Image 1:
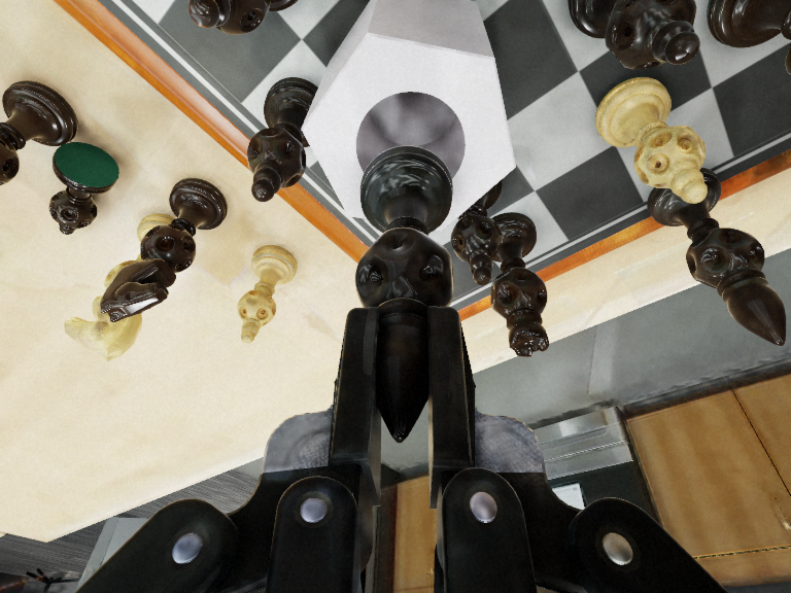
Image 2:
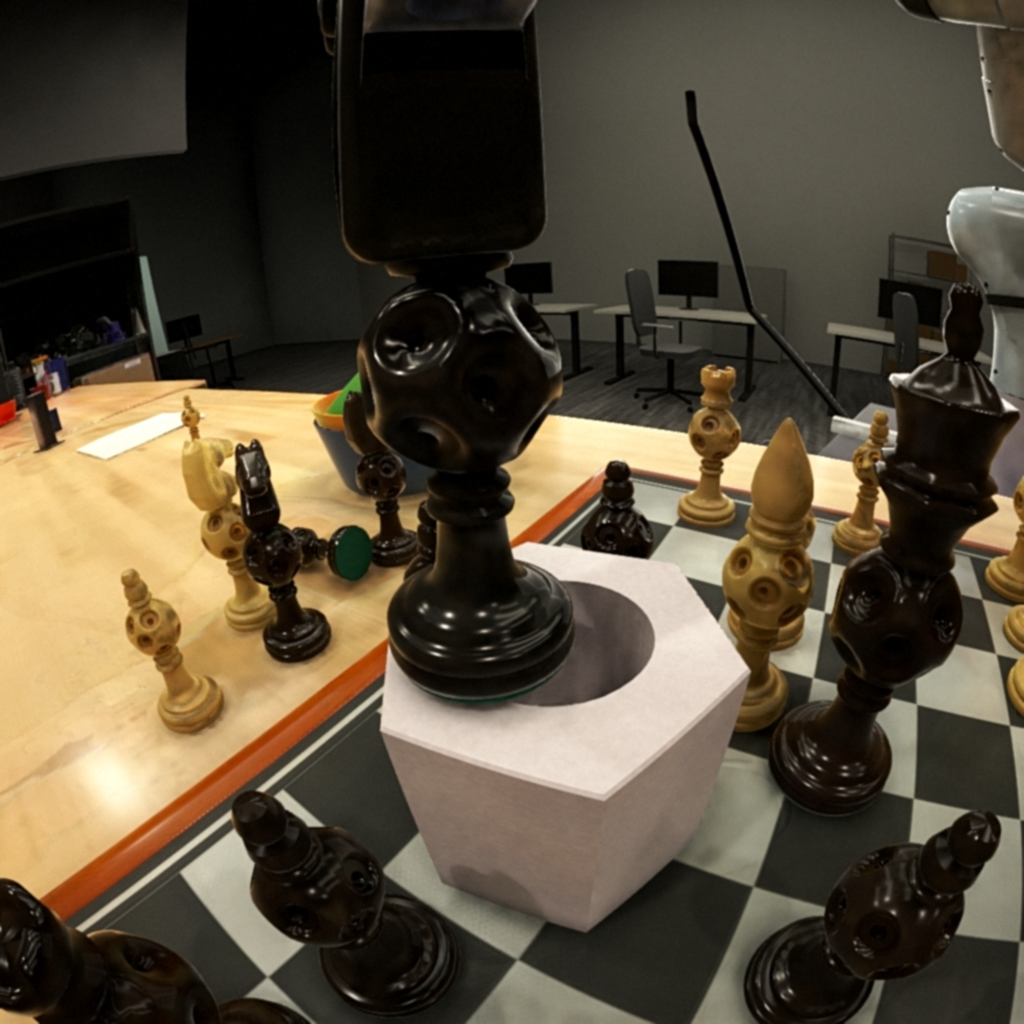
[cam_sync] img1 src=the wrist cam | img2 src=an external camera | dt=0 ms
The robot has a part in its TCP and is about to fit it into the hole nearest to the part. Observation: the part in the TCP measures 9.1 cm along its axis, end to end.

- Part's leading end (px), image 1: [407, 188]
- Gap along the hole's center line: 2 mm
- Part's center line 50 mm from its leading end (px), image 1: [405, 292]
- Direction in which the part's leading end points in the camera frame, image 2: [0.05, 0.89, 0.45]
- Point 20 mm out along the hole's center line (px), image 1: [409, 183]
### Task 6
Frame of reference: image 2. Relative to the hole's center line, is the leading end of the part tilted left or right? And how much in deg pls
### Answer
Left, 1°
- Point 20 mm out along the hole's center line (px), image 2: [552, 538]
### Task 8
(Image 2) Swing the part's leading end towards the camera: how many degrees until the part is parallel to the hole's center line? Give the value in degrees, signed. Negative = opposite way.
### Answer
1
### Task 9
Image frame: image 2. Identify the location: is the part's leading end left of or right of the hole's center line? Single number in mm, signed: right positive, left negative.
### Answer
-13
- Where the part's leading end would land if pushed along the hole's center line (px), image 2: [485, 648]
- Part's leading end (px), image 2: [483, 638]
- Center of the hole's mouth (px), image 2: [555, 635]
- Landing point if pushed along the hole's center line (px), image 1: [407, 184]
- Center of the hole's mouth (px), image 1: [410, 149]
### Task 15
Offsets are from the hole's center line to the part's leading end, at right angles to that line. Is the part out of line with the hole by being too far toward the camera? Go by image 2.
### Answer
Yes
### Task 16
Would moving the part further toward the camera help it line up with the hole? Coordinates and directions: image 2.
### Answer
No
